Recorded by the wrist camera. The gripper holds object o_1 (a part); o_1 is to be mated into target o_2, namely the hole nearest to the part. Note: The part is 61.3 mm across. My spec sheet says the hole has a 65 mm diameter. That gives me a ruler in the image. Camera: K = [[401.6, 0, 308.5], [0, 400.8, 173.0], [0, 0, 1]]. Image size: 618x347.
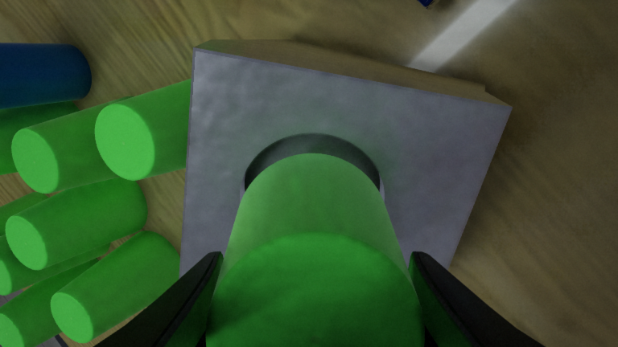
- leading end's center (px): (312, 229)
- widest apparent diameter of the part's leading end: 152 px
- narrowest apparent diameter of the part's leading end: 148 px
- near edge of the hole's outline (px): (312, 132)
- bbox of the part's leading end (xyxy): [236, 153, 388, 301]
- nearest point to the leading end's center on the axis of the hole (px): (311, 227)
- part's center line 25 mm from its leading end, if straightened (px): (312, 267)
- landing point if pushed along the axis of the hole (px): (312, 203)

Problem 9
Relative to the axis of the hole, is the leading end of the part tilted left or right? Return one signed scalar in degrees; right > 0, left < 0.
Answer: 0

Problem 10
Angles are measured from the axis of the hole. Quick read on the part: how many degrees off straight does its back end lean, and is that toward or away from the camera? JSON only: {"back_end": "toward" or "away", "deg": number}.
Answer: {"back_end": "toward", "deg": 17}

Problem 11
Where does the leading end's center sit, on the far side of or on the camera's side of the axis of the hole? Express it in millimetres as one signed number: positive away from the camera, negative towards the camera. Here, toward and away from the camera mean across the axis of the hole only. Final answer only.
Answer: 0.9

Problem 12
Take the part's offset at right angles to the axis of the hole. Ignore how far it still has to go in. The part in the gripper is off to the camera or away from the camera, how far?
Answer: Away from the camera, 0.9 mm.
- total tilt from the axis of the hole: 17°
